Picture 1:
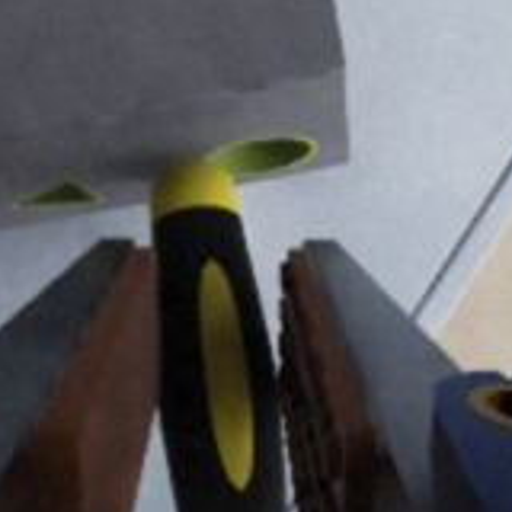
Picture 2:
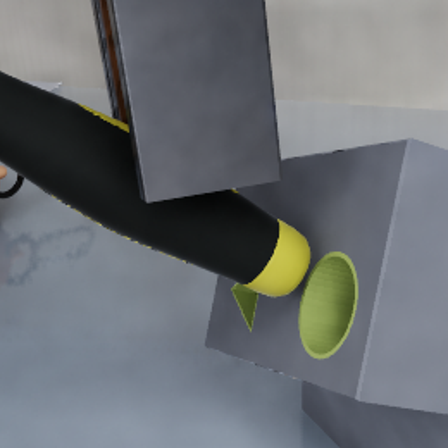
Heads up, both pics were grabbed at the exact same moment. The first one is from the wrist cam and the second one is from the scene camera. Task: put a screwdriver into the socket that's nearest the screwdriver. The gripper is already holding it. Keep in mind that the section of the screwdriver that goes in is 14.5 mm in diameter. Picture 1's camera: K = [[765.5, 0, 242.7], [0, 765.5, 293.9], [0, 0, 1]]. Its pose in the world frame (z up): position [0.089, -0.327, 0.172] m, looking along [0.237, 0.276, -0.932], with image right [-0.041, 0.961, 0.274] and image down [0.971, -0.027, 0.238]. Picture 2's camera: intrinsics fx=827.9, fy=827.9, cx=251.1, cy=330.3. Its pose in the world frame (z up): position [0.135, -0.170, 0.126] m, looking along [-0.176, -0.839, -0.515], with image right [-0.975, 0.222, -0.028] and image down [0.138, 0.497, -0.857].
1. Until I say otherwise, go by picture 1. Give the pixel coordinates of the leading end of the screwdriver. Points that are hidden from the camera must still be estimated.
x=190, y=172
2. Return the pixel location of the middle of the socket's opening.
x=257, y=158
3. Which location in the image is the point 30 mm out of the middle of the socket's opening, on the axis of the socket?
x=287, y=345
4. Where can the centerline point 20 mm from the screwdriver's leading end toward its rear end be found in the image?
x=205, y=293
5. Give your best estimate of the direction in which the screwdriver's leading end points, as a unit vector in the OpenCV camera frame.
[-0.13, -0.93, 0.35]
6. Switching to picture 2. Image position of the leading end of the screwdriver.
x=297, y=271
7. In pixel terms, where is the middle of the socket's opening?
x=326, y=305
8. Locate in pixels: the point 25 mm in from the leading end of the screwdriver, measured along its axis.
x=183, y=211
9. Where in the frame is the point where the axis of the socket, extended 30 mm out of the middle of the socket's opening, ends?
x=168, y=272
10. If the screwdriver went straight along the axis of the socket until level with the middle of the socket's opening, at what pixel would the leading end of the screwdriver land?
x=305, y=273
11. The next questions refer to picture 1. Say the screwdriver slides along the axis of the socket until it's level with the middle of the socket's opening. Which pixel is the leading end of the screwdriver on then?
x=188, y=161
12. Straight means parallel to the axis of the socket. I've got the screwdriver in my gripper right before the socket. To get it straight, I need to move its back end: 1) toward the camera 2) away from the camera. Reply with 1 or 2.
2
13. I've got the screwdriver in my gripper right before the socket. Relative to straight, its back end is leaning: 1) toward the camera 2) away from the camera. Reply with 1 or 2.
1
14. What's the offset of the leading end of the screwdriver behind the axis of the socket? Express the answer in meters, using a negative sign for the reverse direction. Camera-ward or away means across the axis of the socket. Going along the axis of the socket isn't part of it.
-0.004
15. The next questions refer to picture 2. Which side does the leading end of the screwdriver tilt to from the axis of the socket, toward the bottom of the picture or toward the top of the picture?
Down
